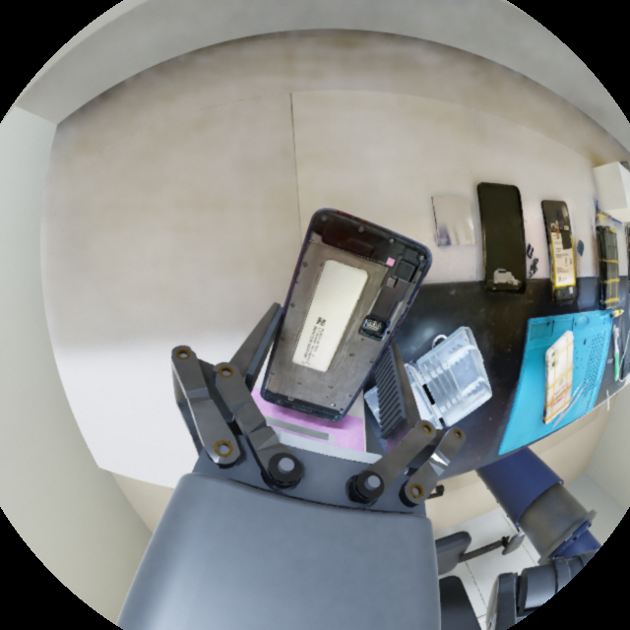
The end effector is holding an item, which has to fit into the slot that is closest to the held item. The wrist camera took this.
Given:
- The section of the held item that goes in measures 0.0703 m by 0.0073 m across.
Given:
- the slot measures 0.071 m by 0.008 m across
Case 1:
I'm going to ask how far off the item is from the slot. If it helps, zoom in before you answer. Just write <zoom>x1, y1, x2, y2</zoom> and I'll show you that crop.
<zoom>190, 160, 550, 520</zoom>
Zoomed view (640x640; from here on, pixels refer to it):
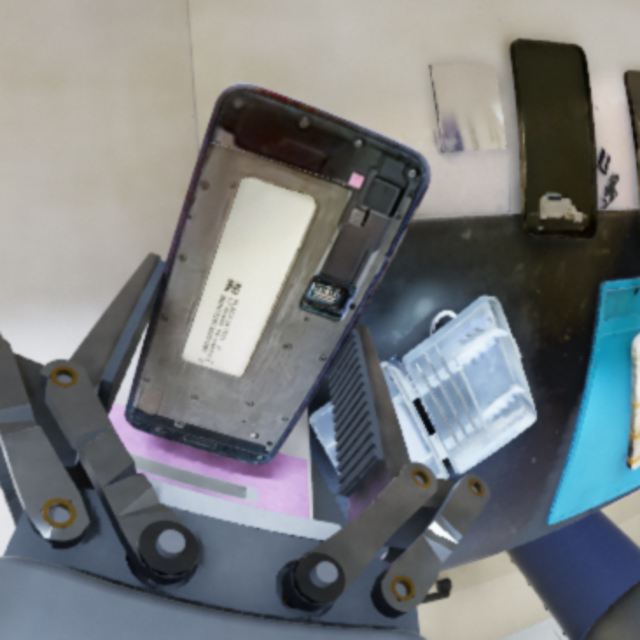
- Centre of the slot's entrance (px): x=178, y=475
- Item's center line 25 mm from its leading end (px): x=212, y=408
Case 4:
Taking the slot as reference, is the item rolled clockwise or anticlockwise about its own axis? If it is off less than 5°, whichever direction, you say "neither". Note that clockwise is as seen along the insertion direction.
neither
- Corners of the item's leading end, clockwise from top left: x=133, y=416, x=259, y=455, x=259, y=467, x=129, y=428
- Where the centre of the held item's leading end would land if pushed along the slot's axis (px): x=181, y=473
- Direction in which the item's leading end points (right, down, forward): [-0.31, 0.83, 0.47]
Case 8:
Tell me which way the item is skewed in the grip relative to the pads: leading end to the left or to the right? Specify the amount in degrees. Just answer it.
0°
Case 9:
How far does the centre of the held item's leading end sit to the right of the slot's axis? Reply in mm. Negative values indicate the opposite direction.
1.0
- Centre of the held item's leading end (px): x=196, y=443
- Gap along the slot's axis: 25.4 mm
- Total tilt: 1°
